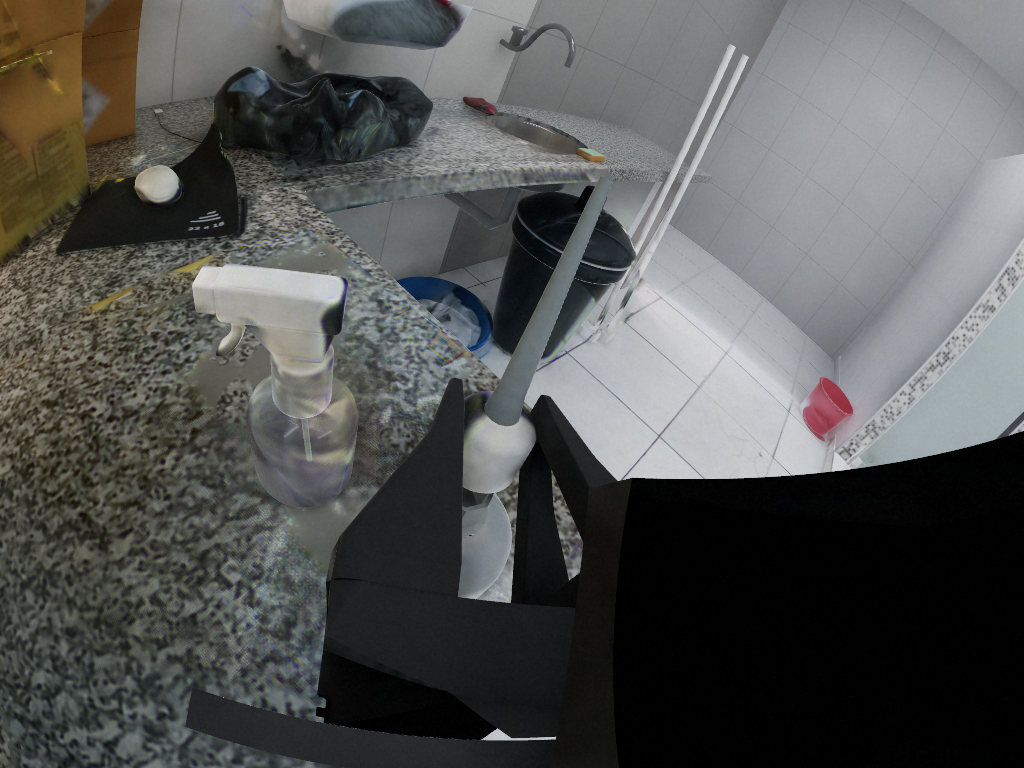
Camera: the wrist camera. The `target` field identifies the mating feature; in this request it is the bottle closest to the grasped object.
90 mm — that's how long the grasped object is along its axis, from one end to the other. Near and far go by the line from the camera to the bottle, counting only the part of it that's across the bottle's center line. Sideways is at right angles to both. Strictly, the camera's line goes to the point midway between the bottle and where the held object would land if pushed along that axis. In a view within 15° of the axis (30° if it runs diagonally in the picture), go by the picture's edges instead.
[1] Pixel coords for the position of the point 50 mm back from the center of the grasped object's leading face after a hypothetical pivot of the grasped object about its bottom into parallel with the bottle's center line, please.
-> (539, 348)
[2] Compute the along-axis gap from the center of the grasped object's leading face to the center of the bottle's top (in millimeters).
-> 6.4 mm
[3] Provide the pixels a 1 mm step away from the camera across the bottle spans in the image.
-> 2.6
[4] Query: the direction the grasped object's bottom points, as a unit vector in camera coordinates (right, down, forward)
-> [-0.34, 0.71, 0.62]
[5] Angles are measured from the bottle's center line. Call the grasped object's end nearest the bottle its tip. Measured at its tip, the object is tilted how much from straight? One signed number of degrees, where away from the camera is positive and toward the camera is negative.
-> -4.2°
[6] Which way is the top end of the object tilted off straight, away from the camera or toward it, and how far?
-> Away from the camera, 4.2 degrees
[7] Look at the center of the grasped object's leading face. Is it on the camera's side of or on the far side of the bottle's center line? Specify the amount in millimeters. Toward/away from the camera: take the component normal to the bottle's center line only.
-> far side, 5.8 mm
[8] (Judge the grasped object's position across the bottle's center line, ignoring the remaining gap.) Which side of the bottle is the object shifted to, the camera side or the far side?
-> The far side, 5.8 mm.
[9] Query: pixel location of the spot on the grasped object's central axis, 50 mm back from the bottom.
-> (538, 338)
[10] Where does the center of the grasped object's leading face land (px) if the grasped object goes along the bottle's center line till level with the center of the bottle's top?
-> (473, 470)
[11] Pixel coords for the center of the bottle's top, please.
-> (466, 483)
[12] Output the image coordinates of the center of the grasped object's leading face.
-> (478, 460)
